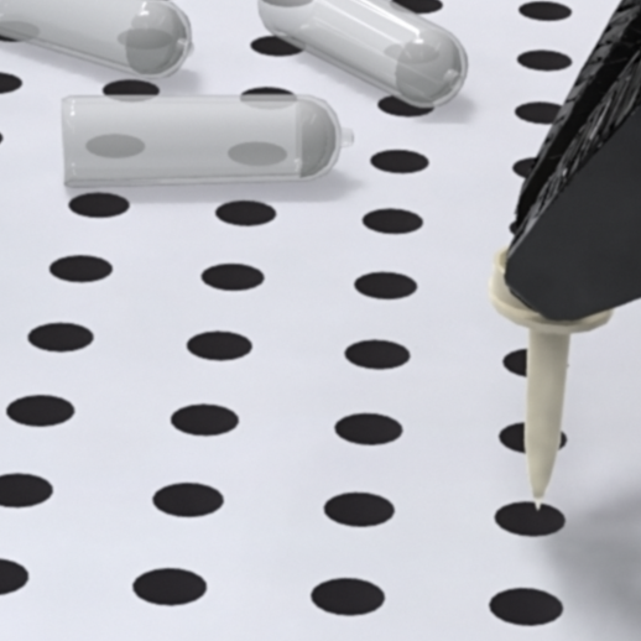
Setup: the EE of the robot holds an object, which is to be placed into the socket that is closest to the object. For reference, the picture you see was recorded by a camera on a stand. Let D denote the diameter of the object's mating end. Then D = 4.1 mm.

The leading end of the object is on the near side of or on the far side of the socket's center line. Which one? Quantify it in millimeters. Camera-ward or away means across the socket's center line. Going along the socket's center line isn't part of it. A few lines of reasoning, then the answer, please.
Bottom at (537, 510), socket at (529, 519)
Gap along the axis ≈ 2.8 mm
Pushed straight in, it lands at (536, 528)
Its miss has a component of 8.8 px to the near side
Scale that way ≈ 3.46 px/mm
Offset = 8.8 / 3.46 = 2.5 mm
Final answer: 2.5 mm to the near side

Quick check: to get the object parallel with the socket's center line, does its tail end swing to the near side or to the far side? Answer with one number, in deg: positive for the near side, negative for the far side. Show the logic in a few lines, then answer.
Bottom at (537, 510)
20 mm back along its center line: (546, 382)
If it were straight, that would be at (545, 385)
The difference has a component of 3.7 px to the far side
At about 3.3 px/mm, that's 3.7 / 3.3 = 1.1 mm
Its tail end leans asin(1.1 / 20) = 3° that way, so its bottom points to the near side
Final answer: 3

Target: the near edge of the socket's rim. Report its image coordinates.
(528, 536)

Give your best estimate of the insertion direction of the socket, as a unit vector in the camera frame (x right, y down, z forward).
[-0.04, 0.87, 0.49]

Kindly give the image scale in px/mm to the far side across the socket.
3.4

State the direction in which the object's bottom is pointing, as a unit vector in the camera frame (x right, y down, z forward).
[-0.05, 0.90, 0.44]

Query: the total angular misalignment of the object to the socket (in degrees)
3
